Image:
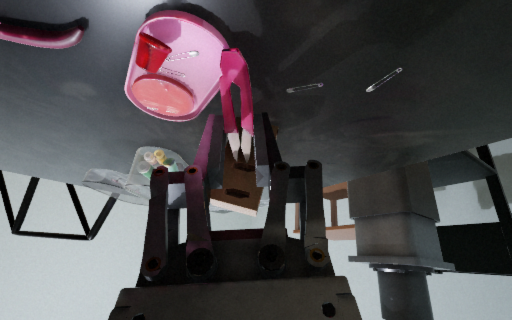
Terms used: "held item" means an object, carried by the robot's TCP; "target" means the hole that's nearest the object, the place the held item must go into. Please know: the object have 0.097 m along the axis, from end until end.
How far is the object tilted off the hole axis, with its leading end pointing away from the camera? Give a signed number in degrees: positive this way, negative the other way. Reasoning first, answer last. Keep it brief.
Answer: If it were straight, the object would be seen about 23° from end-on
It's seen about 50° from end-on
Its rear end leans 50 - 23 = 27° away from the camera, so its leading end points toward the camera
Answer: -27

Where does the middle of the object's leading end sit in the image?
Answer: [242, 163]

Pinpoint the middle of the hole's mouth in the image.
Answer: [245, 167]

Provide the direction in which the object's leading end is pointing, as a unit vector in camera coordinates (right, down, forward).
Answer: [0.03, 0.77, 0.64]

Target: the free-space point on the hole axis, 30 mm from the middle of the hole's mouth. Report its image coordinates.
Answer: [244, 153]

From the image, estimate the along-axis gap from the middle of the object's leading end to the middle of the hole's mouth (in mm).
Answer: 5.5 mm

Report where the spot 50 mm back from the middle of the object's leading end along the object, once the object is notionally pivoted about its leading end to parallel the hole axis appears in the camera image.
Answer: [239, 135]

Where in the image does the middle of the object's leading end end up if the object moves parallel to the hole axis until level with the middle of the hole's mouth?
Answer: [242, 165]
